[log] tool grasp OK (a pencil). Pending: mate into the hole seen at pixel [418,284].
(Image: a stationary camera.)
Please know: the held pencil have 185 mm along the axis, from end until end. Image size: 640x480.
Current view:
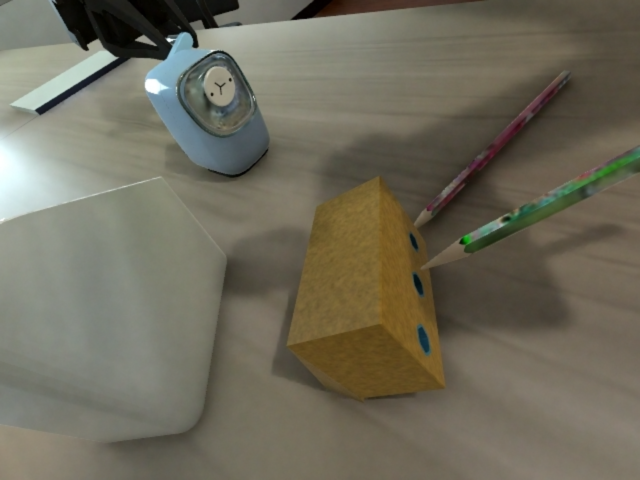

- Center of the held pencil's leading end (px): [421, 269]
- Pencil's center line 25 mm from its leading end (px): [481, 238]
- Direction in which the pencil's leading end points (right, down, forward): [-0.71, 0.48, 0.52]
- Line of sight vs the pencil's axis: 71°
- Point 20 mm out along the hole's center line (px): [466, 270]
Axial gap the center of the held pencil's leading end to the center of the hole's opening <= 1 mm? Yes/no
No
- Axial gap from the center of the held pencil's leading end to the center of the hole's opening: 5.3 mm
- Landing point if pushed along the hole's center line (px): [408, 273]
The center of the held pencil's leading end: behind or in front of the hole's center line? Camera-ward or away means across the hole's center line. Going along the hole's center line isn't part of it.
In front
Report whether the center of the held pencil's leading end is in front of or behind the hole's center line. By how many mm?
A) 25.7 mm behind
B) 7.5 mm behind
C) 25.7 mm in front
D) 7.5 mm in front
D
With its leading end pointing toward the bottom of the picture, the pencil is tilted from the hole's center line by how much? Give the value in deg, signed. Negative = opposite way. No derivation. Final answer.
9
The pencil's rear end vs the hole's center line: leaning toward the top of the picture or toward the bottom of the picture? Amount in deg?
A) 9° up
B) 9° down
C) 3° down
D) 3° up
A
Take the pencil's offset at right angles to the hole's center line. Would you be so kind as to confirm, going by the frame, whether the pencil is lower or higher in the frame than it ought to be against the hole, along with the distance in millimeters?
Higher, 5.5 mm
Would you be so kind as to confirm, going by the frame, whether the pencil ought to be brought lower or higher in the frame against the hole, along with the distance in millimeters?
Lower, 5.5 mm
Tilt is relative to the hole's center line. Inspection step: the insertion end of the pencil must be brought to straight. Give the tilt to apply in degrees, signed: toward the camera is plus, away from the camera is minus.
4°
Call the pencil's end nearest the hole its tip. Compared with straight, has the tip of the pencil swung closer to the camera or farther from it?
farther
